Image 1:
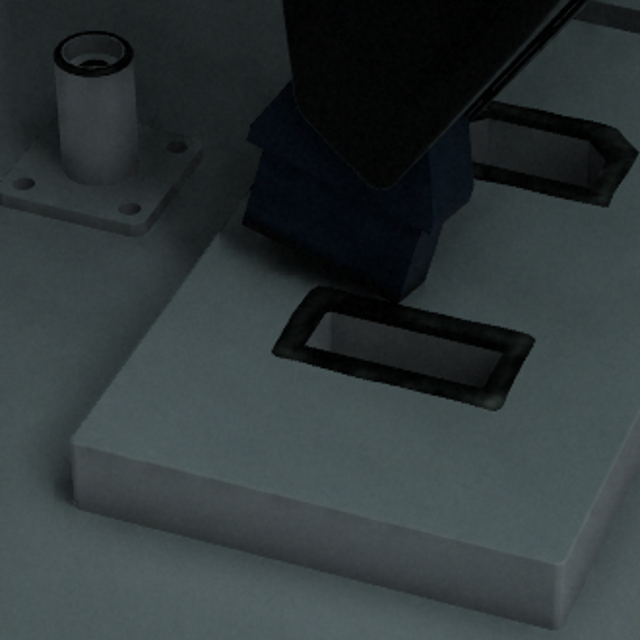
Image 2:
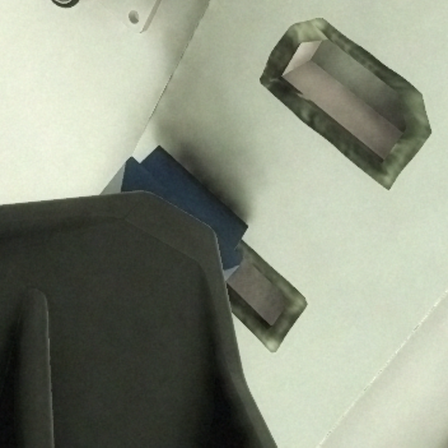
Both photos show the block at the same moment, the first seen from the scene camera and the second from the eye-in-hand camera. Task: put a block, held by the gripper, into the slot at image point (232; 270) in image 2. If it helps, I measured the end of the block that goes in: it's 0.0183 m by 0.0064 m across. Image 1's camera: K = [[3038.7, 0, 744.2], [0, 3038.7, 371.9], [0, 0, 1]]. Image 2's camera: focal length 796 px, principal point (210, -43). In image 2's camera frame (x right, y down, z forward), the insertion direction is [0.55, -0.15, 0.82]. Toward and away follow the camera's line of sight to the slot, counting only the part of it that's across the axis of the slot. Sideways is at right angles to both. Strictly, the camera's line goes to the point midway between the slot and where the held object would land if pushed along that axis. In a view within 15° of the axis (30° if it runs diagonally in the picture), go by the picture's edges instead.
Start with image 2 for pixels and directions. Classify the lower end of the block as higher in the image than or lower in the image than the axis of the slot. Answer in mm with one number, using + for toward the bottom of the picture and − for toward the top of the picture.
-12.1
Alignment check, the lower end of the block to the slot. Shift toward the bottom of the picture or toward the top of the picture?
Down
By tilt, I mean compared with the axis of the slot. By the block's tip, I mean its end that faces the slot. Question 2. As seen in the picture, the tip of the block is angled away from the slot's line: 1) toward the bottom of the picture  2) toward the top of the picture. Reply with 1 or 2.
2
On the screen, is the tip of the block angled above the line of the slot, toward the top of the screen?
Yes
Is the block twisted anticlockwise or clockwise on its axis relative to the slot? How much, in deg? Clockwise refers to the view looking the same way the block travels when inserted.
7 deg clockwise
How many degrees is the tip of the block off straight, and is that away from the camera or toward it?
12°, away from the camera
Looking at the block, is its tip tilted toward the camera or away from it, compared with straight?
away
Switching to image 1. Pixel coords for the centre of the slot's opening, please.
(403, 344)
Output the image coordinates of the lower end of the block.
(333, 252)
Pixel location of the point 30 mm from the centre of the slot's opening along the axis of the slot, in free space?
(406, 93)
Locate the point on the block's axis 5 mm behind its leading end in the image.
(346, 212)
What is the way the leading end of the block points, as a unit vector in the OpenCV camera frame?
[-0.32, 0.80, 0.51]
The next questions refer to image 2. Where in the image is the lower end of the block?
(191, 199)
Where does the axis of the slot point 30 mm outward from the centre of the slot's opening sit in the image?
(105, 382)
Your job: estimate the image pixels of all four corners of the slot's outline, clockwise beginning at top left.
(196, 211), (290, 300), (268, 331), (178, 242)
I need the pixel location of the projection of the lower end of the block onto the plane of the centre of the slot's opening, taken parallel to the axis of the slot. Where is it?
(203, 191)
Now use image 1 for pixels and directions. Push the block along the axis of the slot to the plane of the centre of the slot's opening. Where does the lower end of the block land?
(333, 277)
